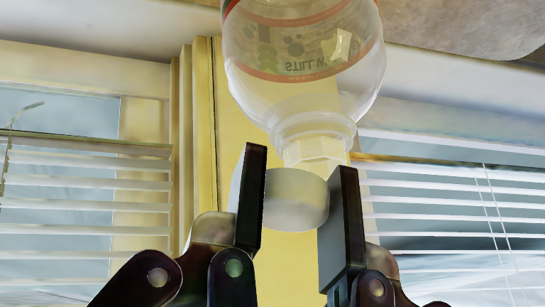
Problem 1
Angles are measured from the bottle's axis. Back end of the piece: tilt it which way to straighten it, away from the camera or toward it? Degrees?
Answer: Away from the camera, 8°
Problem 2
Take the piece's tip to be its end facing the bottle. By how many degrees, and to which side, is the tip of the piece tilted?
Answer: 8° to the right
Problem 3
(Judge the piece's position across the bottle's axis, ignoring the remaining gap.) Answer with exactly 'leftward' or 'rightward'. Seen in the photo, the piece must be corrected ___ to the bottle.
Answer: rightward
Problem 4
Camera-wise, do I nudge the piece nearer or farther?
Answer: farther
